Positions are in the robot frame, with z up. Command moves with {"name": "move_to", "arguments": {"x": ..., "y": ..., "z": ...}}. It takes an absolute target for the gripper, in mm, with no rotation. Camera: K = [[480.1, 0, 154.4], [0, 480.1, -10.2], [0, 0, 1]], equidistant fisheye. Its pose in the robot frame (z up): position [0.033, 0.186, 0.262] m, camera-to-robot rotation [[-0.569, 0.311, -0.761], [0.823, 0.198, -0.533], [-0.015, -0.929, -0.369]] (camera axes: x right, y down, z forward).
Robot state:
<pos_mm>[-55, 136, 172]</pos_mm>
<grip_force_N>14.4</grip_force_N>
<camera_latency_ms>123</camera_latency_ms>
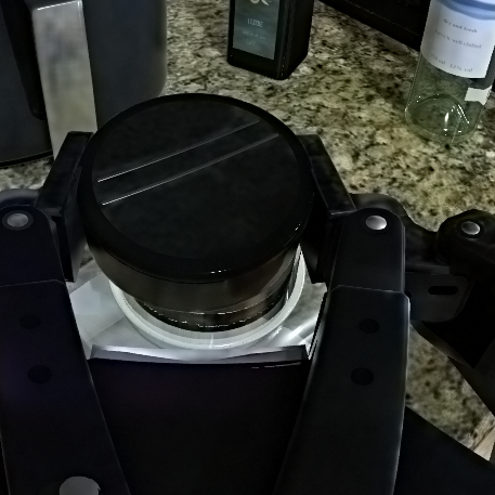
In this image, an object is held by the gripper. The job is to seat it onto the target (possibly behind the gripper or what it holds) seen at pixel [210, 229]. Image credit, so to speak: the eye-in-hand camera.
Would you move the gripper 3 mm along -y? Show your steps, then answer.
Now at [-55, 136, 172]
Move by [0, -3, 0]
x: -55 + 0 = -55
y: 136 - 3 = 133
z: 172 + 0 = 172
=> {"name": "move_to", "arguments": {"x": -55, "y": 133, "z": 172}}
